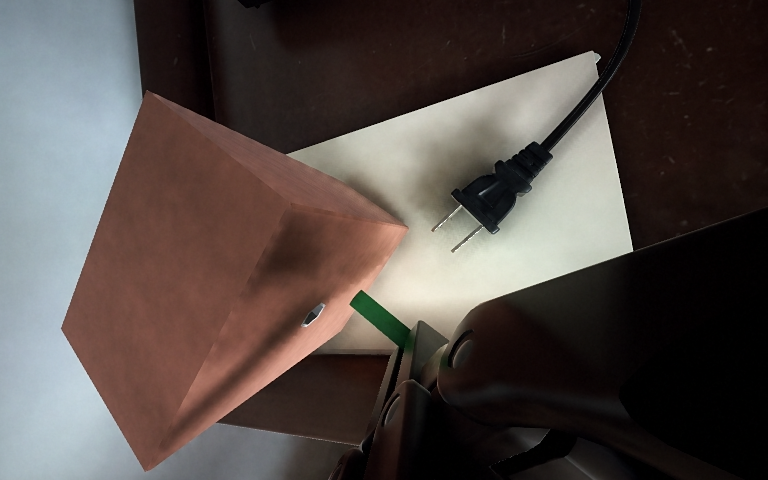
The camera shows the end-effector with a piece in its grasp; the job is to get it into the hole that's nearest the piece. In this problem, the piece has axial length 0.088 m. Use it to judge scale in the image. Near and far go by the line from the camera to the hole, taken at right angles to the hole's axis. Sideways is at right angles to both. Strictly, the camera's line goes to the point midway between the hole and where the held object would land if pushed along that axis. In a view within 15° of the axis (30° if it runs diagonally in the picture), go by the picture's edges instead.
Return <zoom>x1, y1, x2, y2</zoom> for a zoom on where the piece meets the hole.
<zoom>250, 190, 420, 360</zoom>
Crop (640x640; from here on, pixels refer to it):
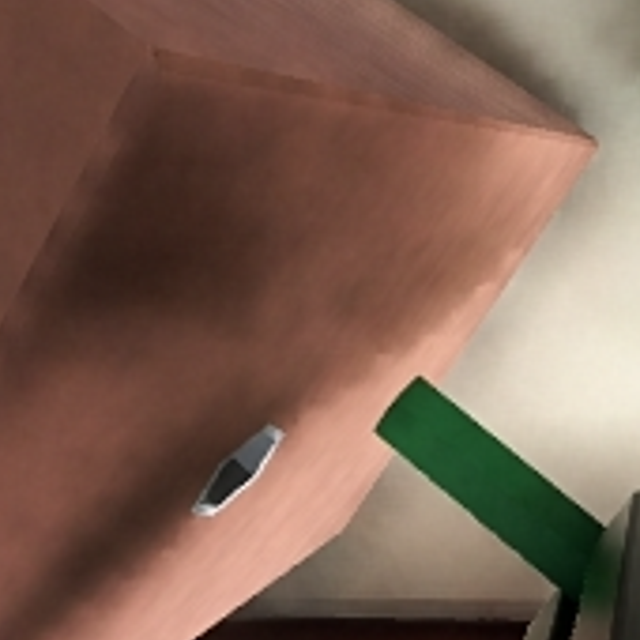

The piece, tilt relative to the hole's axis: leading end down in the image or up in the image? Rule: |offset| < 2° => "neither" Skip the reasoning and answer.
neither

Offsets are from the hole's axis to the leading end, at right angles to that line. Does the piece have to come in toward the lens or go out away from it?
in

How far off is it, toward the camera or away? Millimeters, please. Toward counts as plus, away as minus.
-4.0 mm

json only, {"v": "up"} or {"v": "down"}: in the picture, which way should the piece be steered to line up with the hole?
{"v": "down"}

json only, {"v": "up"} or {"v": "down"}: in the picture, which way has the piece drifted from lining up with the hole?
{"v": "up"}
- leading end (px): (396, 403)
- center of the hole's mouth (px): (239, 470)
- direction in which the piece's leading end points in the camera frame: [-0.78, -0.59, 0.18]
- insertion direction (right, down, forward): [-0.78, -0.57, 0.27]
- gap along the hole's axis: 6.0 mm
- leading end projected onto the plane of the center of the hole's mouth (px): (351, 365)
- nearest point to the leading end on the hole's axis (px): (286, 515)
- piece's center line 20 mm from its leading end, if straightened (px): (558, 542)
